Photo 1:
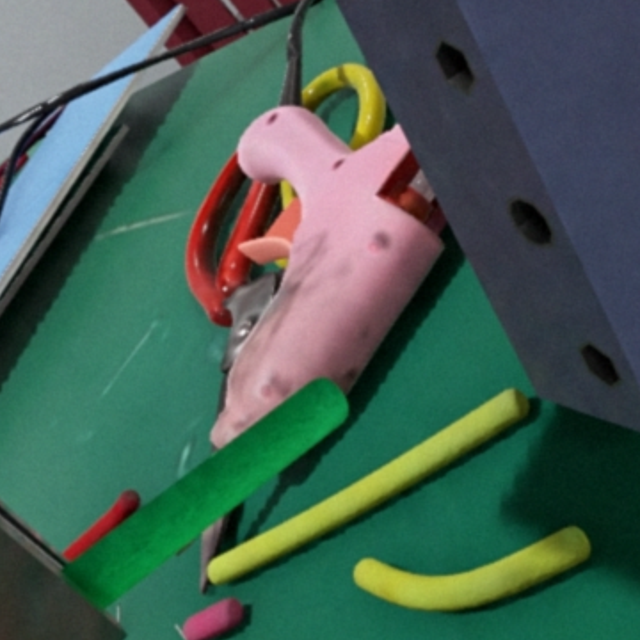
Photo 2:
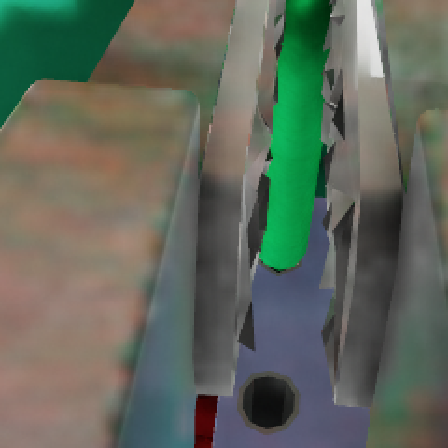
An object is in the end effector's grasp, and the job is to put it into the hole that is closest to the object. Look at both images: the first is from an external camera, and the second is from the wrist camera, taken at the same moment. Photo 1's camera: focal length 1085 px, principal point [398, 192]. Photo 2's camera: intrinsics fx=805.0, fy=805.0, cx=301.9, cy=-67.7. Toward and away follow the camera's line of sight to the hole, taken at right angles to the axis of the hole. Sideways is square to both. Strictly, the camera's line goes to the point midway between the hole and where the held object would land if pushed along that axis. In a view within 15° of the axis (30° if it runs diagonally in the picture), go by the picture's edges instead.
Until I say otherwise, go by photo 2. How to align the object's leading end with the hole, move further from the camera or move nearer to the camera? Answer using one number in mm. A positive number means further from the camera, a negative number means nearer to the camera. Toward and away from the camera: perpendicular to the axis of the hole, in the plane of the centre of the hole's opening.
-2.2
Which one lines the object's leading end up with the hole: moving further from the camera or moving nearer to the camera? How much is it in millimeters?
2.2 mm nearer
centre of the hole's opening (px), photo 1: [530, 222]
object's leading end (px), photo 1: [338, 392]
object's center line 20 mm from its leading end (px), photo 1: [202, 498]
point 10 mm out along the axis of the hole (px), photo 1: [476, 264]
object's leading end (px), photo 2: [280, 251]
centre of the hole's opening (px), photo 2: [268, 401]
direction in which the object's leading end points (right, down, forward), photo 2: [-0.06, 0.80, 0.59]
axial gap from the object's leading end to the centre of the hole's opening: 34.5 mm
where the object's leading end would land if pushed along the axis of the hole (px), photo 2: [268, 385]
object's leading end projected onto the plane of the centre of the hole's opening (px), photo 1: [538, 236]
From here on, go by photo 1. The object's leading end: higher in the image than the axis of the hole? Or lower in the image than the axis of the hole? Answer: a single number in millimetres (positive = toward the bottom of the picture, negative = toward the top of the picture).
2.0
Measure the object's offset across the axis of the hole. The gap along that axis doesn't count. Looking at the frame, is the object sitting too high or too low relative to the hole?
Too low
